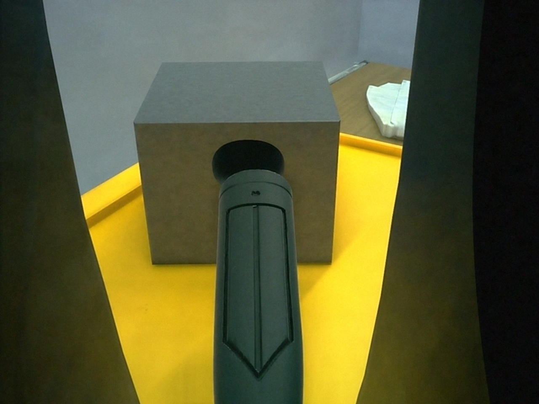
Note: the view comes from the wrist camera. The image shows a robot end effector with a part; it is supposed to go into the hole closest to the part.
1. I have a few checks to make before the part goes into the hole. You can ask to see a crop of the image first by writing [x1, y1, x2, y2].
[120, 84, 440, 404]
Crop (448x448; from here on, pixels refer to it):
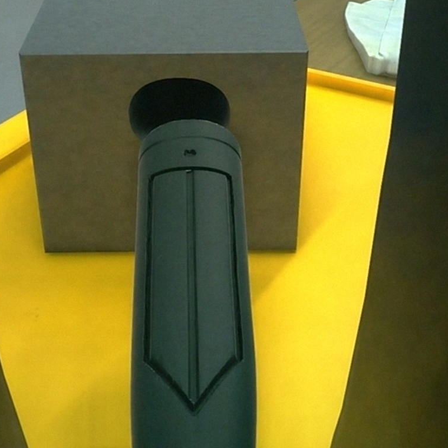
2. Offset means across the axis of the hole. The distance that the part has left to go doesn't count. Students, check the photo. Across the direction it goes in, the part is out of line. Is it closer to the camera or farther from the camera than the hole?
Closer
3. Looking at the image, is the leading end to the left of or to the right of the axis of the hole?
right
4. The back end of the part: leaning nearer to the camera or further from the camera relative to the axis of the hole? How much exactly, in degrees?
further, 7 degrees
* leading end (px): (190, 148)
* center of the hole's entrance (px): (179, 115)
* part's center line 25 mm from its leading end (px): (190, 240)
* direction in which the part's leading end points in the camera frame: [-0.02, -0.61, 0.79]
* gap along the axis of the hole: 21.5 mm
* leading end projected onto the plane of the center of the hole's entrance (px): (190, 98)
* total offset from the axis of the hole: 4.6 mm
